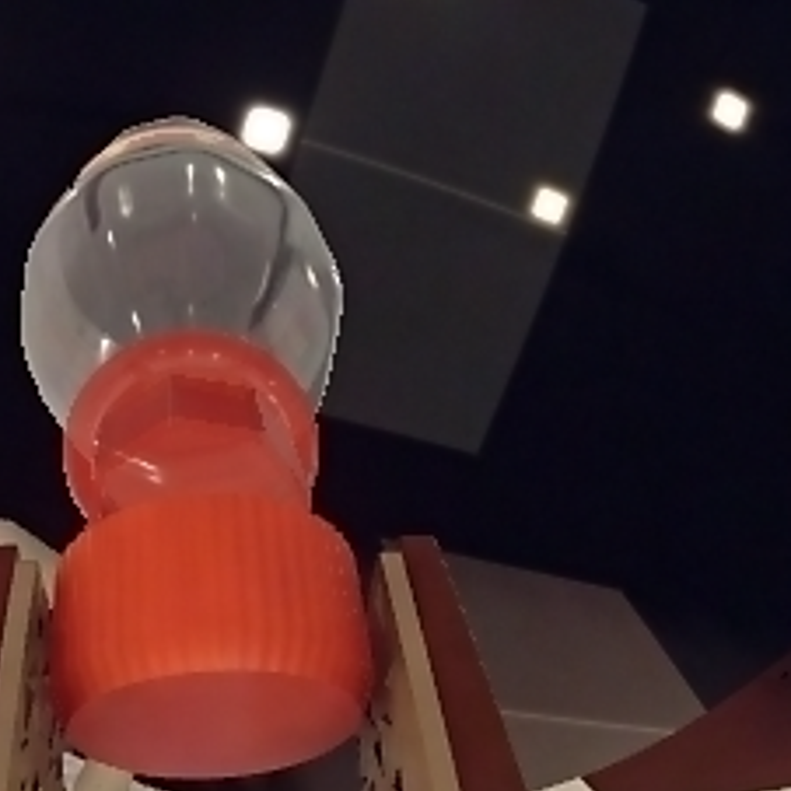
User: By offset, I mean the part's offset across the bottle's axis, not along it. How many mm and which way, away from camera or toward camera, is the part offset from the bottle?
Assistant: 2.8 mm away from the camera.
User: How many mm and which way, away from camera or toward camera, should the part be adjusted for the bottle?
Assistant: 2.8 mm toward the camera.
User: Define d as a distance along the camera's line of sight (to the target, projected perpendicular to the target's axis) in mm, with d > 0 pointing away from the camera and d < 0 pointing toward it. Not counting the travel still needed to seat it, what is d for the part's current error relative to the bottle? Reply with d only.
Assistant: 2.8
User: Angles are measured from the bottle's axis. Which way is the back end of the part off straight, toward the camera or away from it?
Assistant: Away from the camera, by 25°.
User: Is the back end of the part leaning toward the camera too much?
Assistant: No
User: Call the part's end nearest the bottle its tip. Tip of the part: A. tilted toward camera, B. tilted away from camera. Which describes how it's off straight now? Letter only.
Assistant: A
